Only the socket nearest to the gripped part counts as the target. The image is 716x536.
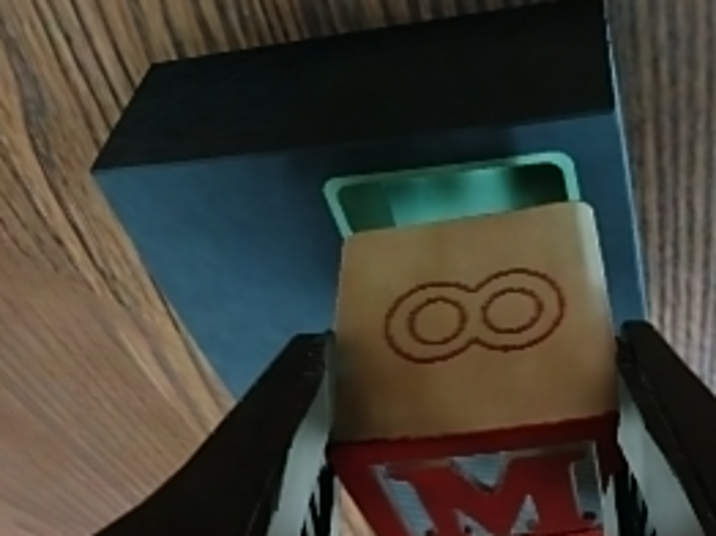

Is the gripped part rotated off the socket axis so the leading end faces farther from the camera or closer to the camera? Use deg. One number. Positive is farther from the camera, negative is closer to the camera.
0
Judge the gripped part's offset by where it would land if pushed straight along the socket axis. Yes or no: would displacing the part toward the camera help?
No
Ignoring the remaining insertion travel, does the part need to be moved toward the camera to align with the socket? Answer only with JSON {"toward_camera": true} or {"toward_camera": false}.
{"toward_camera": false}
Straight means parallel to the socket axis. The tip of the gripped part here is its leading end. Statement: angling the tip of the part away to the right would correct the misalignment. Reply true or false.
true
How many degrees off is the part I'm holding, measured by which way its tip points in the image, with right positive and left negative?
-5°
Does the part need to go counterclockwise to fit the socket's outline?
Yes
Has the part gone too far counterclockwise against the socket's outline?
No
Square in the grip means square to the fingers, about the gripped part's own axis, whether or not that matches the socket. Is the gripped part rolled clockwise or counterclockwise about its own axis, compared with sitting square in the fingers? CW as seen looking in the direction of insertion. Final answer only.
counterclockwise
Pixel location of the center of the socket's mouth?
(468, 254)
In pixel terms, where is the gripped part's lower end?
(484, 294)
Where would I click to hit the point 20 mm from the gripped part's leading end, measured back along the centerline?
(490, 426)
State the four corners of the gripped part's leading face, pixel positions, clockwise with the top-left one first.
(339, 231), (590, 194), (609, 344), (398, 373)
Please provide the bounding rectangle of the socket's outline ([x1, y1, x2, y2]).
[332, 159, 591, 329]
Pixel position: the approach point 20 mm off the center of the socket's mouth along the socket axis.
(458, 363)
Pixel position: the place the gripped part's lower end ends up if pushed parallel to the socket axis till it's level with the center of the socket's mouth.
(490, 213)
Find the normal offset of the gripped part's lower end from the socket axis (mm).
9.2
